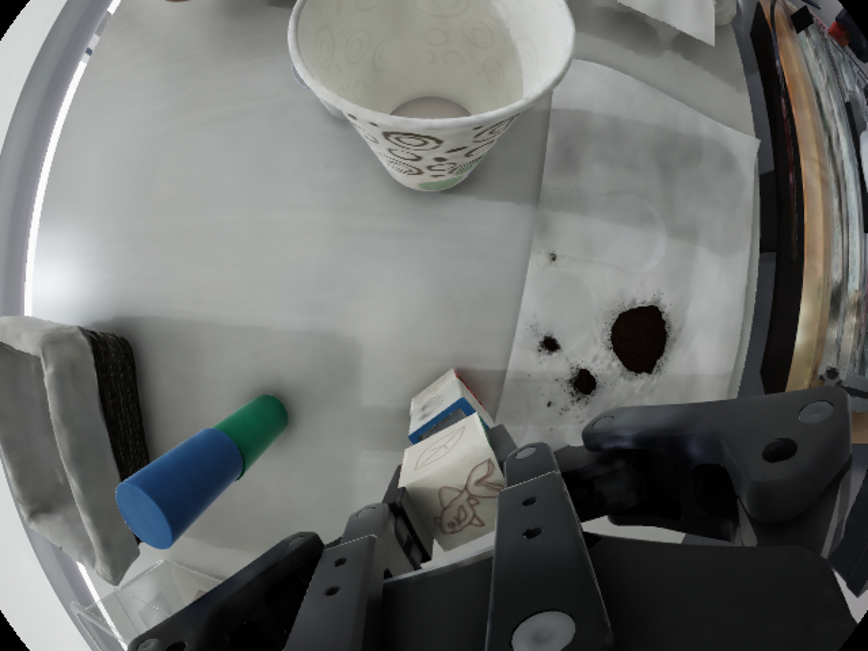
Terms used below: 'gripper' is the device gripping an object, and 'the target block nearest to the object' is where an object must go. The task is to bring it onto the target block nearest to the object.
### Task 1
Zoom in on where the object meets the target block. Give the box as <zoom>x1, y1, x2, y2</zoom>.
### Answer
<zoom>370, 360, 550, 540</zoom>
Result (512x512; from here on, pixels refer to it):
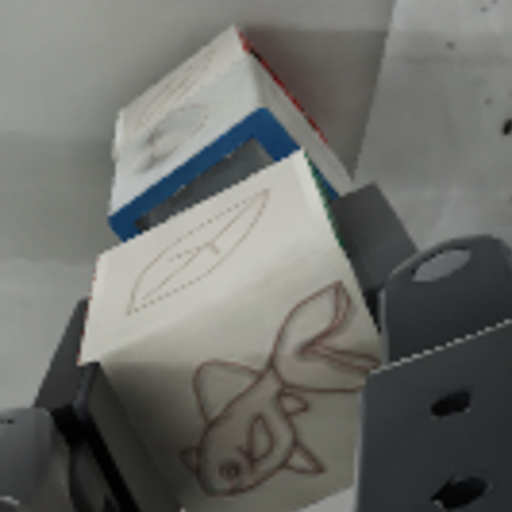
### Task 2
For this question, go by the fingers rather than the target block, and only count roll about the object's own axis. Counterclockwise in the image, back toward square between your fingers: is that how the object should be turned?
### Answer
No
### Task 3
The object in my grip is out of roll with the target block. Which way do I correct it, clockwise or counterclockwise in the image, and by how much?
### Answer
Counterclockwise, by 8.4°.
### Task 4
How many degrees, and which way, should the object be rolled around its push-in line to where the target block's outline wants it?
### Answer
8.4° counterclockwise.
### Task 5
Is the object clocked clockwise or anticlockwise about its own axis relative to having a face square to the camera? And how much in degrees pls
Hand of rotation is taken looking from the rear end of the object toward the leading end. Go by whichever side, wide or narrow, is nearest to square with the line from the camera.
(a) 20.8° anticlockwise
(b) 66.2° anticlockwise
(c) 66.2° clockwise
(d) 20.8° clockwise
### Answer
a
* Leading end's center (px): (253, 290)
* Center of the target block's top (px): (243, 234)
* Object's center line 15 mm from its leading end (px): (261, 344)
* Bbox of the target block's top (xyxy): [102, 102, 380, 353]
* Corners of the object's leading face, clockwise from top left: (98, 252), (302, 146), (401, 320), (208, 416)
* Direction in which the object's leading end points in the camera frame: [0.00, -0.08, 1.00]
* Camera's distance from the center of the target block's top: 15.3 cm
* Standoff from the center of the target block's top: 17.9 mm
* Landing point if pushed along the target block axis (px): (244, 235)
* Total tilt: 1.2°
